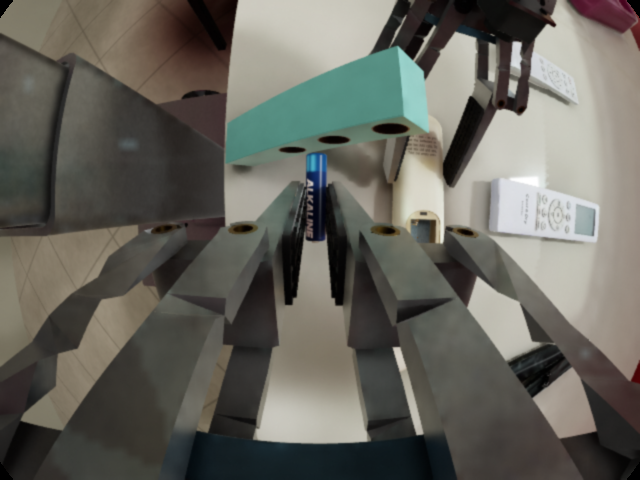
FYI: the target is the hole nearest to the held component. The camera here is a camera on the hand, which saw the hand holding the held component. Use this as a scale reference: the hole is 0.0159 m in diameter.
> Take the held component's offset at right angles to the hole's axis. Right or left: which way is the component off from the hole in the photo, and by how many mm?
Left, 8.8 mm
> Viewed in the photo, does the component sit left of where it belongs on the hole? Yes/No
Yes
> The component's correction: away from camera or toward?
Away from the camera.
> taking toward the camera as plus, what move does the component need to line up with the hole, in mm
-3.1 mm
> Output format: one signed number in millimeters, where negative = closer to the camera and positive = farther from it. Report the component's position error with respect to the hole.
-3.1
